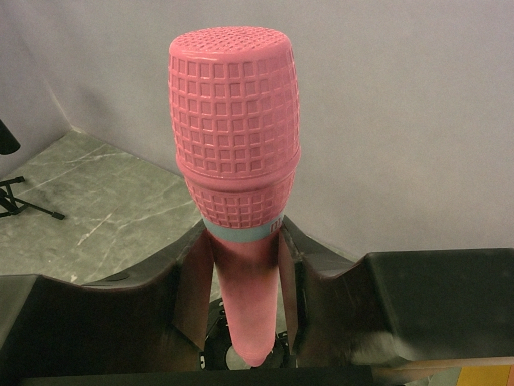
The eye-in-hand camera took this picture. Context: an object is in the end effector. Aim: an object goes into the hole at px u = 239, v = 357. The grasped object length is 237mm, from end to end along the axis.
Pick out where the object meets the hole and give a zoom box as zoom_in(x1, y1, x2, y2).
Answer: zoom_in(220, 286, 320, 386)
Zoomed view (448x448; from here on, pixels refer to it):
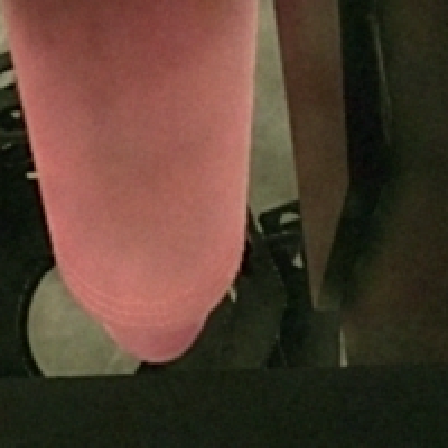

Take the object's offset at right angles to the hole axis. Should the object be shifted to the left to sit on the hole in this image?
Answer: Yes

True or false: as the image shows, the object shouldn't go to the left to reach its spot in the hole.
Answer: False

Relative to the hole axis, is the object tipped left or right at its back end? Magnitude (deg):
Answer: Left, 1 degree

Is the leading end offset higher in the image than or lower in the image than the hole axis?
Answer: Lower

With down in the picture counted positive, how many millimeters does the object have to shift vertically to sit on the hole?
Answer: -4.7 mm

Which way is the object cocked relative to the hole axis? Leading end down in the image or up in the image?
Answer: Down

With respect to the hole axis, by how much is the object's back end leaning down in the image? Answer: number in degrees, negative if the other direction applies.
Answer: -13
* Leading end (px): [155, 315]
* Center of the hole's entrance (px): [87, 320]
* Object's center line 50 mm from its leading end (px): [146, 193]
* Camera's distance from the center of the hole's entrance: 31.8 cm
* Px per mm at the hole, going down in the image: 5.3
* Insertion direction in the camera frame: [0.00, 0.60, 0.80]
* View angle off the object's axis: 20 degrees

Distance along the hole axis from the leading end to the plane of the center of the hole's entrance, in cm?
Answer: Can't tell exactly from nearly end-on: about 2.10 to 5.30 cm. A look from the side would settle it.
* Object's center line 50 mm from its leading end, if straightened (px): [152, 271]
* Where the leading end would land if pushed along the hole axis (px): [158, 345]
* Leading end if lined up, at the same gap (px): [73, 286]
